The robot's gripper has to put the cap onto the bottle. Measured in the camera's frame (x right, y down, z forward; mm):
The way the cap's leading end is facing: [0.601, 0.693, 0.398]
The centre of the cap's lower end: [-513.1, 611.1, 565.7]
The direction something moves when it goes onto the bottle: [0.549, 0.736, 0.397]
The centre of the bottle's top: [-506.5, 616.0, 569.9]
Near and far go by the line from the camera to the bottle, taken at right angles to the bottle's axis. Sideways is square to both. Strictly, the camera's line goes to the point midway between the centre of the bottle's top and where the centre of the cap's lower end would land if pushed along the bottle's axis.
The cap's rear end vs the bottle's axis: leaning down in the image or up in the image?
down
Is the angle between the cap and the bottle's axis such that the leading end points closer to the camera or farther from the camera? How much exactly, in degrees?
closer, 3 degrees
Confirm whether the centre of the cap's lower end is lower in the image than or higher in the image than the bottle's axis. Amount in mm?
lower, 1.8 mm
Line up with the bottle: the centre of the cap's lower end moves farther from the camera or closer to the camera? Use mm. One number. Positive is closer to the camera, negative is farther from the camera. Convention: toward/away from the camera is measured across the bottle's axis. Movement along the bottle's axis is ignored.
+1.7
